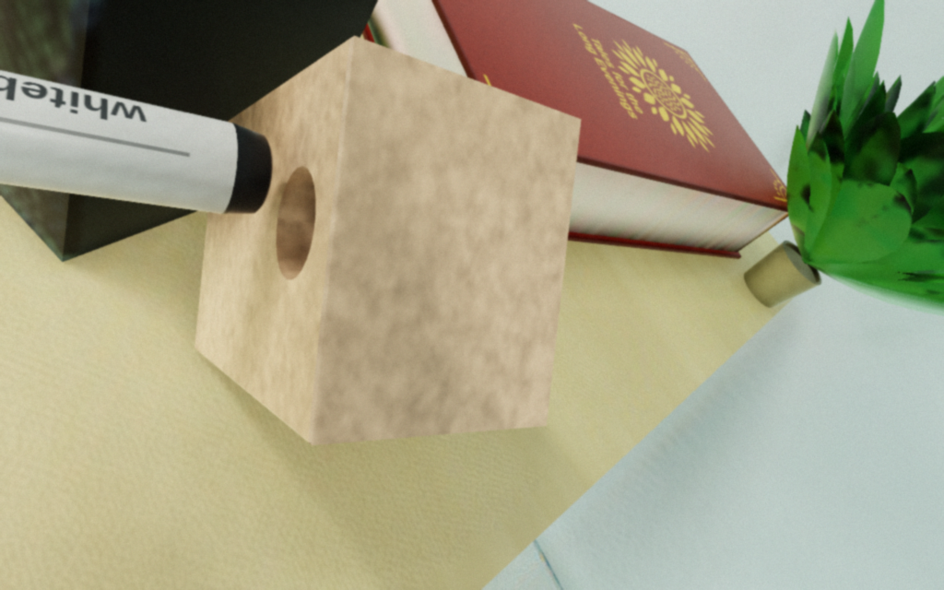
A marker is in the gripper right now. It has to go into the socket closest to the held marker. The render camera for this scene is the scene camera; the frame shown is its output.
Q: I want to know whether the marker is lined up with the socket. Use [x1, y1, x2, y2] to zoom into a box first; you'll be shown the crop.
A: [40, 0, 450, 410]
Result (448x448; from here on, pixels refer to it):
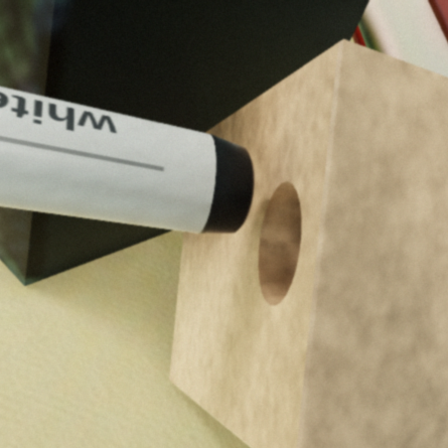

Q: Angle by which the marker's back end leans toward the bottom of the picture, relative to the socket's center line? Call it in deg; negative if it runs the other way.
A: 0.7

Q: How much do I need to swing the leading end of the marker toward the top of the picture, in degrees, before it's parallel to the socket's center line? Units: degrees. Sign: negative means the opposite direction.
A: -0.7

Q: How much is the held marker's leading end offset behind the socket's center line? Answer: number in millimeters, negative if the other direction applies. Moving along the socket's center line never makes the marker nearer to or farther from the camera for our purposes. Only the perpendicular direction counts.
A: 7

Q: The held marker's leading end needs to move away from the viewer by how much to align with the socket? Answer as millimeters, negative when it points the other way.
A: -7

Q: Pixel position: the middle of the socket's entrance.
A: [278, 243]

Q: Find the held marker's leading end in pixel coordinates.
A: [243, 191]

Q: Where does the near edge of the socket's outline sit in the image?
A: [300, 249]

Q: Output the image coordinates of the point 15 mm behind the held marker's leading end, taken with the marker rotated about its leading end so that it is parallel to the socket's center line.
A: [145, 172]

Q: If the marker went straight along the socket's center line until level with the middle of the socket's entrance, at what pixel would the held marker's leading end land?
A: [272, 197]
